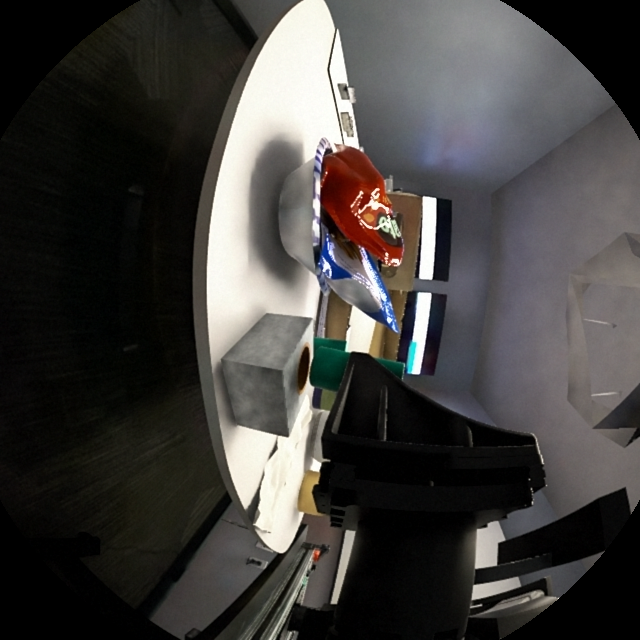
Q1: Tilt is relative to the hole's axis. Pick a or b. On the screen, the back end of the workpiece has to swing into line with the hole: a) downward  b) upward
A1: b
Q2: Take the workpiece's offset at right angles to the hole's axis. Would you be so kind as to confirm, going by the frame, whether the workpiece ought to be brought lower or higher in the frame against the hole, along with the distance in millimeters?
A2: Lower, 2.8 mm
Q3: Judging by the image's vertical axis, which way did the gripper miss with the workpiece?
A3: Up
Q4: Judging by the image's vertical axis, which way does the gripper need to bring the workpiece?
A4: Down
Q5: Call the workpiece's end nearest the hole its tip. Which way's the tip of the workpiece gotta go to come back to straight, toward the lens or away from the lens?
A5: Toward
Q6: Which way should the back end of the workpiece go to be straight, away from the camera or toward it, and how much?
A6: Away from the camera, 6.3 degrees.
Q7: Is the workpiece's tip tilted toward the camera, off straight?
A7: No.
